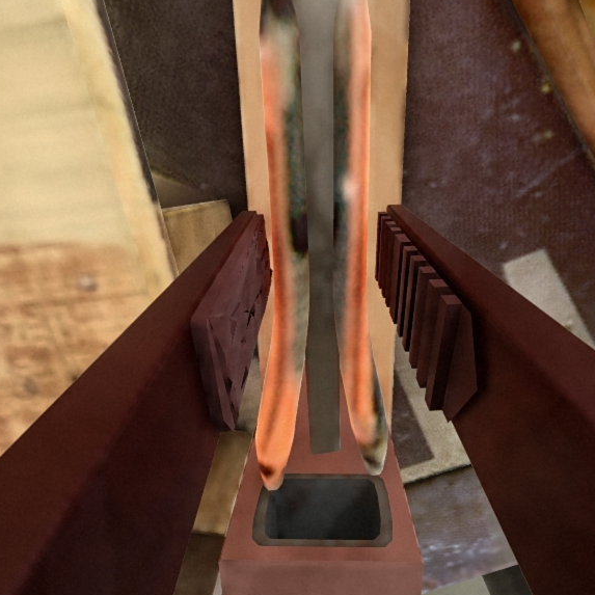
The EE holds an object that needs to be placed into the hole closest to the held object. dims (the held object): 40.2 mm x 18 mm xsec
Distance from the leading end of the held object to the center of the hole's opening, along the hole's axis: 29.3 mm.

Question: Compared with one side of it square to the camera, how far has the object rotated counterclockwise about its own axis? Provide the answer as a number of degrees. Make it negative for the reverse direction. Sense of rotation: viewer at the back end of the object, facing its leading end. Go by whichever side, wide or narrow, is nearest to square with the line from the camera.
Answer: 5.5

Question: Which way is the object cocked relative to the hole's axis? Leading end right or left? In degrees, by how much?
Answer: 0.4° right

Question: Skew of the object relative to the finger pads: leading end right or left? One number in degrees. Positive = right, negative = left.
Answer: -1.2

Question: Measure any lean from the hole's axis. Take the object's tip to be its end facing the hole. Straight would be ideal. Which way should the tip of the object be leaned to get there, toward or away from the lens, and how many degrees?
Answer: Toward the lens, 4.9°

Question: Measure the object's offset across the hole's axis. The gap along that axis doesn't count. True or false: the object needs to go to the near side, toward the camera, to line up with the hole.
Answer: False

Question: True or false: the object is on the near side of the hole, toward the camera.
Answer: True

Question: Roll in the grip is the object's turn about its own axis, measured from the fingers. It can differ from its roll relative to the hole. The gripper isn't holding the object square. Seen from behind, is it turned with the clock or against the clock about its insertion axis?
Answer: It's turned against the clock.

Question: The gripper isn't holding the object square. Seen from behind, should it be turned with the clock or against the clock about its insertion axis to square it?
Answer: It should be turned with the clock.

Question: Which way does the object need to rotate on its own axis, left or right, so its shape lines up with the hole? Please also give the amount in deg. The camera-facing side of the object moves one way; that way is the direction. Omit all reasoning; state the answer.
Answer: 7.1° left

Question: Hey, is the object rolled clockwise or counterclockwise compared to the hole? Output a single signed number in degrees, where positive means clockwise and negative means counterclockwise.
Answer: -7.1
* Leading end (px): [322, 451]
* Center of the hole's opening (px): [323, 506]
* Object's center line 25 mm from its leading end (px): [321, 391]
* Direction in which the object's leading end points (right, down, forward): [0.02, 0.96, 0.29]
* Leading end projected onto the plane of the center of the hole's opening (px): [323, 519]
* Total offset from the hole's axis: 4.0 mm
